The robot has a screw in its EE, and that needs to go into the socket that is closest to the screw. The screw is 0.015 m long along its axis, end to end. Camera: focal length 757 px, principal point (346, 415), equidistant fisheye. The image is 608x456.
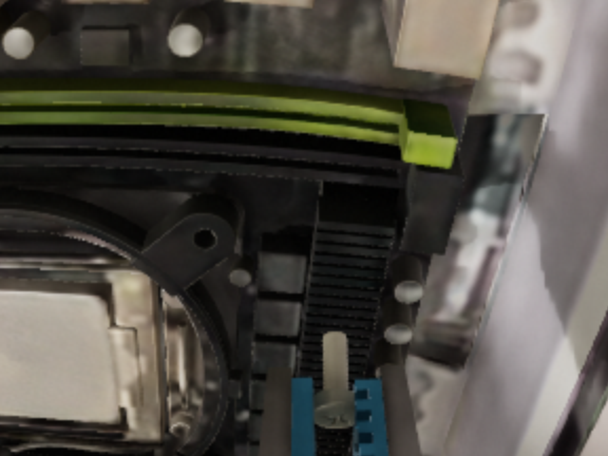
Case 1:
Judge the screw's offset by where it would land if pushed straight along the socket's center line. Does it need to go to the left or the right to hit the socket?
left
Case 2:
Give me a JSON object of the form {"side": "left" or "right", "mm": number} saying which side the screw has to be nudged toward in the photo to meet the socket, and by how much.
{"side": "left", "mm": 23.8}
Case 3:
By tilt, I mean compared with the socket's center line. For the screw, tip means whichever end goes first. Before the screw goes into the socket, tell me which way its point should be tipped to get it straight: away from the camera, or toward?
Away
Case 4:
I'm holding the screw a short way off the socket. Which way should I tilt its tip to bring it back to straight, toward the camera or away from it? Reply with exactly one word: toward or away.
away
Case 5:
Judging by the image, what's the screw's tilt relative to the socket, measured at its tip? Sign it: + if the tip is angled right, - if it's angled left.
-2°
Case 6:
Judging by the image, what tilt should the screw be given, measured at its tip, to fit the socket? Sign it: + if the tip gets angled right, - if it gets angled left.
2°
